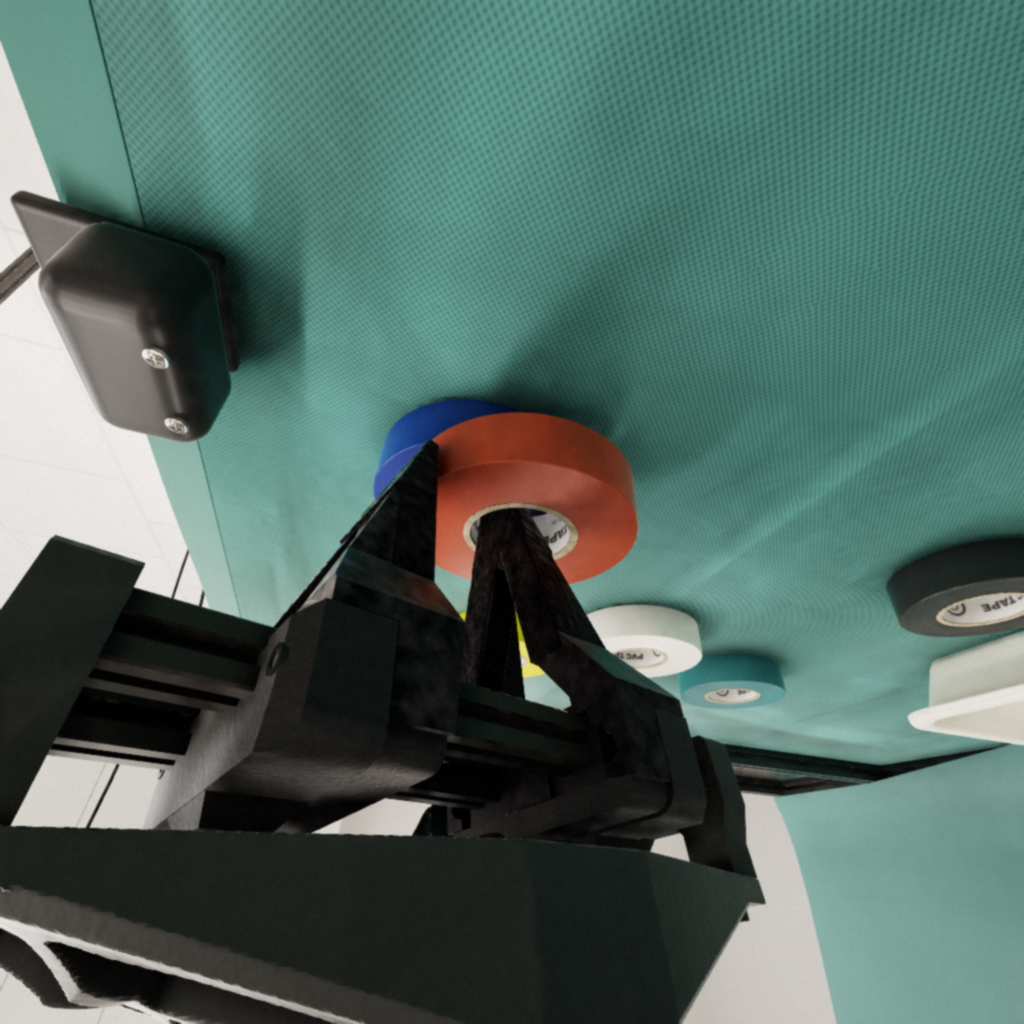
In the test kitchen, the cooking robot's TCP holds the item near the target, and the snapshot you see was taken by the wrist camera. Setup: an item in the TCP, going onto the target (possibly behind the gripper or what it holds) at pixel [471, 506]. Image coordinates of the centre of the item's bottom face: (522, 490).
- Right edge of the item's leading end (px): (629, 500)
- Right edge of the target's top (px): (568, 516)
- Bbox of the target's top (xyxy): [372, 439, 569, 555]
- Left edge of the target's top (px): (372, 497)
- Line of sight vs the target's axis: 55°
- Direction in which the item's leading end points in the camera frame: [0.05, -0.82, 0.57]
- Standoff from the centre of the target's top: 0.0024 m
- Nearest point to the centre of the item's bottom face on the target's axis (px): (470, 512)
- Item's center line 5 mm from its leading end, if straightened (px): (521, 502)
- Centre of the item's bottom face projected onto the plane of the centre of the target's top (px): (522, 485)
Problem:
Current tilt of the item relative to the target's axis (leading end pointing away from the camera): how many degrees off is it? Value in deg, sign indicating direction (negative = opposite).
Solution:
0
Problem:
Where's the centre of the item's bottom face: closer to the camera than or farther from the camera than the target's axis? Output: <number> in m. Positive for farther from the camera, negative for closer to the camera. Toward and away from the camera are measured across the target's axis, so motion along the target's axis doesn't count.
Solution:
-0.0161
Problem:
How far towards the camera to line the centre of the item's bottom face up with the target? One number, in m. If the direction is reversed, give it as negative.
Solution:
-0.0161
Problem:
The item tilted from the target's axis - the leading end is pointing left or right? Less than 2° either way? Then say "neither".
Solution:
neither
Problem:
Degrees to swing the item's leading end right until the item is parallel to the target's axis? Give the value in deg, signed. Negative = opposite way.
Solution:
1
